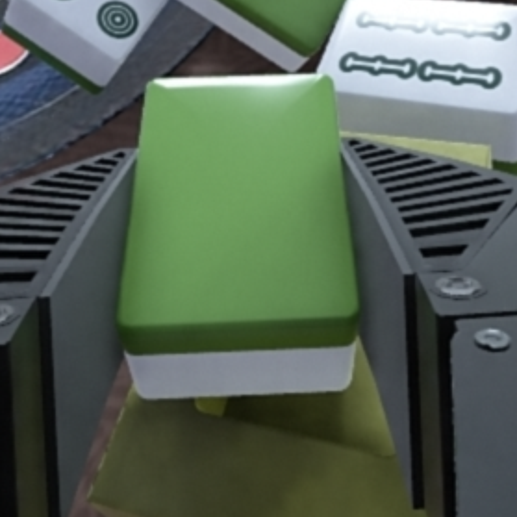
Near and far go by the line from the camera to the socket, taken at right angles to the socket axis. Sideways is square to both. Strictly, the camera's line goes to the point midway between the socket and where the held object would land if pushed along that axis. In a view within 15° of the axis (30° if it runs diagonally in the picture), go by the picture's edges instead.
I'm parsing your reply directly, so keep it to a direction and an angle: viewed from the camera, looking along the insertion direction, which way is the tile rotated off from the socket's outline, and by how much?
counterclockwise 18°
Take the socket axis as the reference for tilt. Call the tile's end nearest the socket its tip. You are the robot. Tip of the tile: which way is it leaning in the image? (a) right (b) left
b
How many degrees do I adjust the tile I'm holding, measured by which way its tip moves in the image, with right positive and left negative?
11°
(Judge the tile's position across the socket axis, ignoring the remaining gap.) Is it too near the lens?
No
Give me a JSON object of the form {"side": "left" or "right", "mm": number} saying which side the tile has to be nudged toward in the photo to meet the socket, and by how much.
{"side": "right", "mm": 11.9}
